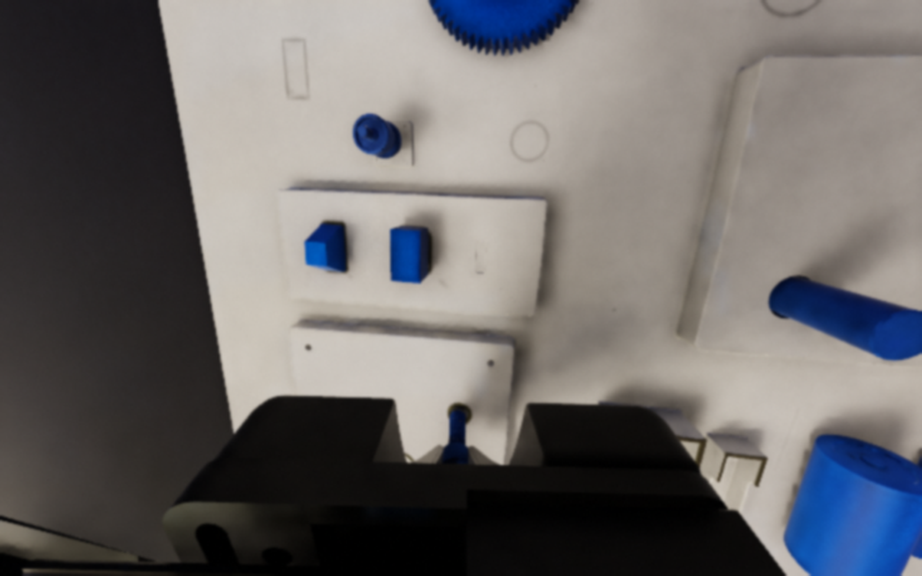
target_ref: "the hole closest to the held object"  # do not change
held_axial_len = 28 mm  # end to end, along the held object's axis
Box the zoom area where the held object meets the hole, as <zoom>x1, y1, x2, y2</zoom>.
<zoom>360, 340, 510, 490</zoom>
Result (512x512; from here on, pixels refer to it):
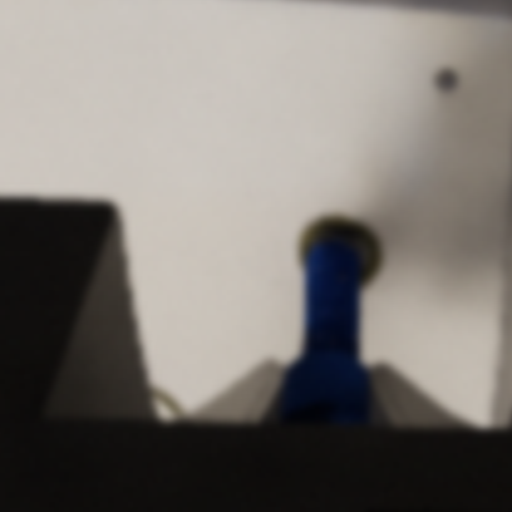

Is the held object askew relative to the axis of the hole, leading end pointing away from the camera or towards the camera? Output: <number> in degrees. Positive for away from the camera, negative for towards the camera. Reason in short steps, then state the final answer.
Leading end at (333, 258)
20 mm back along its center line: (328, 380)
If it were straight, that would be at (313, 359)
The difference has a component of 20.1 px away from the camera
At about 6.48 px/mm, that's 20.1 / 6.48 = 3.1 mm
Its back end leans asin(3.1 / 20) = 9° that way, so its leading end points towards the camera
Answer: -9

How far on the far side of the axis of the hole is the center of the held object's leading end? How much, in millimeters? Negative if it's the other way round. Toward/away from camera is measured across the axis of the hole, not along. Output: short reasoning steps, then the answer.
Leading end at (333, 258), hole at (339, 254)
Gap along the axis ≈ 1.6 mm
Pushed straight in, it lands at (334, 251)
Its miss has a component of 1.2 px towards the camera
Scale that way ≈ 5.88 px/mm
Offset = 1.2 / 5.88 = 0.2 mm
Answer: -0.2

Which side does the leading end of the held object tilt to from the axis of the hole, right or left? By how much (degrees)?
left, 7 degrees

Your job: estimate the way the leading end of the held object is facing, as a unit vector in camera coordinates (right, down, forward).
[0.03, -0.43, 0.90]

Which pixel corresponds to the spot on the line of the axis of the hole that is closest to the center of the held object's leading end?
(338, 260)
